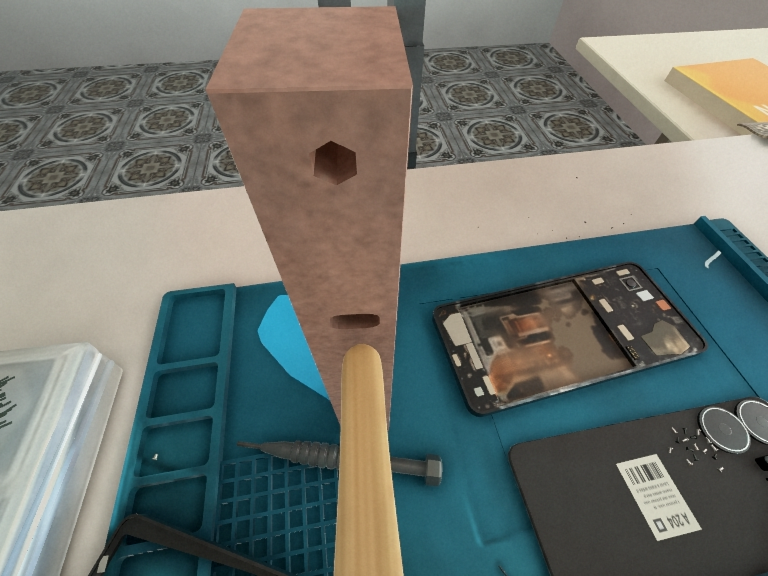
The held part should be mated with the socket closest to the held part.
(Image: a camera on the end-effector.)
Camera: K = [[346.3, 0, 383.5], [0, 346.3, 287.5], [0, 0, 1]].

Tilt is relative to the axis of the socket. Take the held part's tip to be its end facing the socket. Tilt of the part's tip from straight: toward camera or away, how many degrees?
Away, 8°

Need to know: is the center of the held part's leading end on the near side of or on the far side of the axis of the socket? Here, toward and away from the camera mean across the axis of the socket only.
far side

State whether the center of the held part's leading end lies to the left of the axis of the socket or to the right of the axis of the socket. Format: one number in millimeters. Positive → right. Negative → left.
2
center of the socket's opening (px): (354, 321)
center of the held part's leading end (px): (361, 346)
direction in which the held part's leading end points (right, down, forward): [-0.07, -0.73, 0.68]
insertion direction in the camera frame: [-0.06, -0.82, 0.57]
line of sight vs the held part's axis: 57°
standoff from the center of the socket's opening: 6 mm
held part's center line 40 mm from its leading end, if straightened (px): (366, 531)
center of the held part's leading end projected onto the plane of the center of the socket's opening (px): (360, 326)
